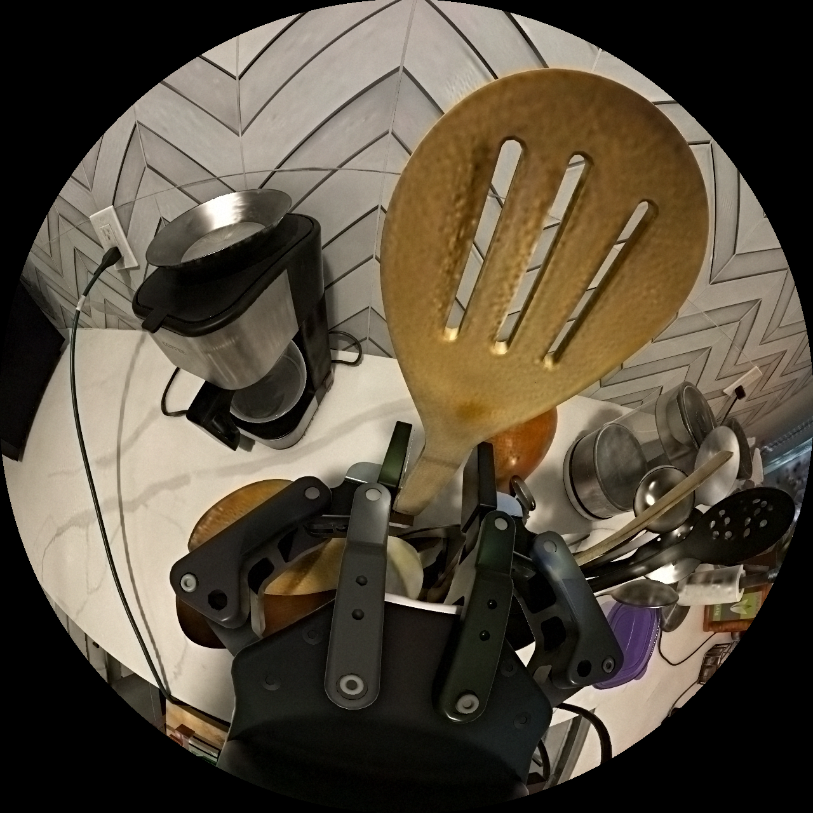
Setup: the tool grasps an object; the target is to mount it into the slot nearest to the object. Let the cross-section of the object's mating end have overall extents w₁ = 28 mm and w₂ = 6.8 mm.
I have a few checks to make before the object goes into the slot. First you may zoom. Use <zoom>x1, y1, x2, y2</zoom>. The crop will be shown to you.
<zoom>350, 460, 450, 560</zoom>
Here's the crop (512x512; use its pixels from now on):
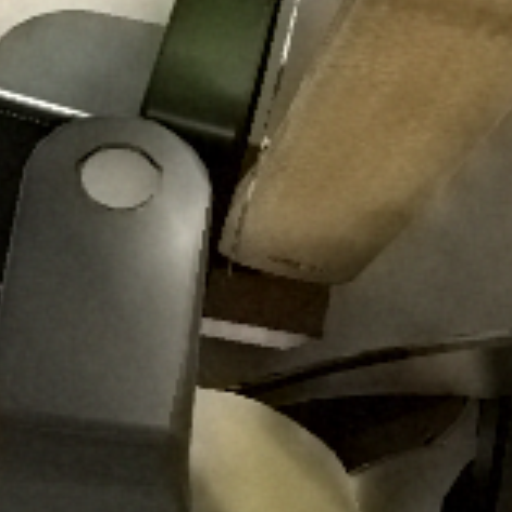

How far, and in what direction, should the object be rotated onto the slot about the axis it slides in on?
4.8 degrees counterclockwise

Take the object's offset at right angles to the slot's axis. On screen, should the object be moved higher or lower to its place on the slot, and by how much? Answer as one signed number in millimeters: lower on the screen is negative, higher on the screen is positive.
+6.6 mm

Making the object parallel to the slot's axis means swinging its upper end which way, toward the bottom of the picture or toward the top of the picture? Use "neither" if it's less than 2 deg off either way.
down

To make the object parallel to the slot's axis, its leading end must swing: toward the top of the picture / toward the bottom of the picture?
up

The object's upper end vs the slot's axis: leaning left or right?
left

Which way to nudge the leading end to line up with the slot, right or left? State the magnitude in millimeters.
left, 10.6 mm

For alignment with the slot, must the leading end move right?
no

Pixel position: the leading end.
(280, 261)

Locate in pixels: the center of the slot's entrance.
(212, 243)

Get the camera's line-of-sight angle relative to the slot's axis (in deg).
8.6 deg

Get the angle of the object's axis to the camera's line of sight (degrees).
10.6 deg

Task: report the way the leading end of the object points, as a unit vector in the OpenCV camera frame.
[-0.10, 0.50, 0.86]

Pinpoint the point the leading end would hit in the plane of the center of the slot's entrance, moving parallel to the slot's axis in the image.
(261, 274)
